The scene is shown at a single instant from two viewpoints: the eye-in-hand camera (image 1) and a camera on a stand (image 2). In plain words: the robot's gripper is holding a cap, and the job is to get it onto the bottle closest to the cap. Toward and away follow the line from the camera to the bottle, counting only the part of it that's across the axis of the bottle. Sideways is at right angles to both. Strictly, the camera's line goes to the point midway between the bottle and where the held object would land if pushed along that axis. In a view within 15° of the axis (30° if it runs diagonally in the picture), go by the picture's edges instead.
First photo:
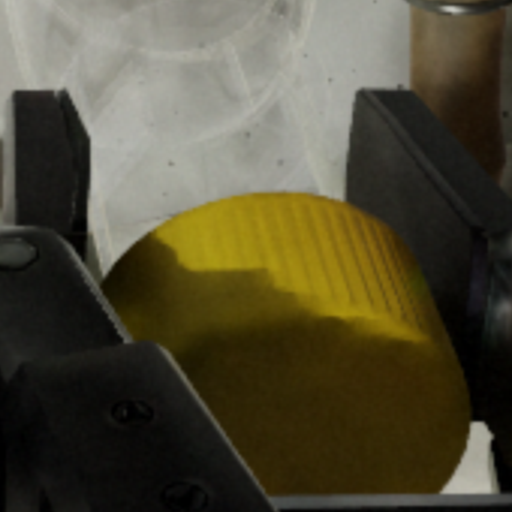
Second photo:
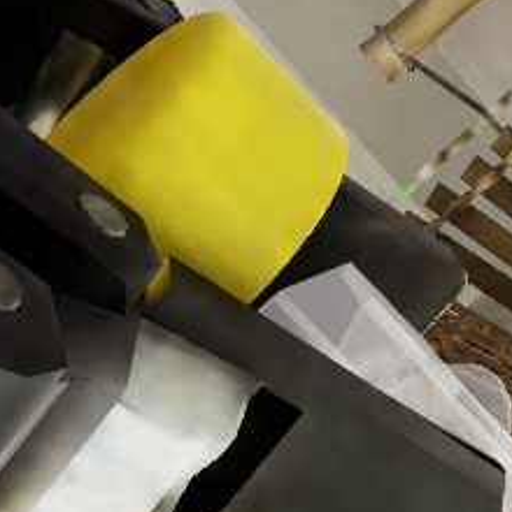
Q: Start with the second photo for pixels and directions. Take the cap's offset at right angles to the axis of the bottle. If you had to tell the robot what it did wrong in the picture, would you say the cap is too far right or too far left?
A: I'd say it's too far right.
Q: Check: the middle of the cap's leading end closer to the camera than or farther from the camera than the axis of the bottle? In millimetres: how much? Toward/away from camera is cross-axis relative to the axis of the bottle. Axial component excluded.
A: 0 mm
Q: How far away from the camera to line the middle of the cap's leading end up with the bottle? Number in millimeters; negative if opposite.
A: 0
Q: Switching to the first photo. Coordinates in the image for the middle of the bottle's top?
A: [218, 219]
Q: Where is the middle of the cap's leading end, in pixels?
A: [255, 322]
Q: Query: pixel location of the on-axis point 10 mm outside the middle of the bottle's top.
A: [237, 285]
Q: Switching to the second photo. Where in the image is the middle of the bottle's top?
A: [256, 371]
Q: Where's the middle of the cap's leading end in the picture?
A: [211, 259]
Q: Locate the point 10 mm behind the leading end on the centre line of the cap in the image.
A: [137, 187]
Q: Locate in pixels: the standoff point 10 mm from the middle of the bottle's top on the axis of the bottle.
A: [187, 302]
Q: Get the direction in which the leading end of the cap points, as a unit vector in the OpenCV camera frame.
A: [0.66, 0.65, 0.37]
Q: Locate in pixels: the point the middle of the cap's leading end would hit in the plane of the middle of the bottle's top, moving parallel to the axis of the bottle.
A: [288, 338]
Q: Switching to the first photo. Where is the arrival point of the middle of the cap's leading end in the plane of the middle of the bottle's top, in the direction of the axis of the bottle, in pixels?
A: [234, 247]
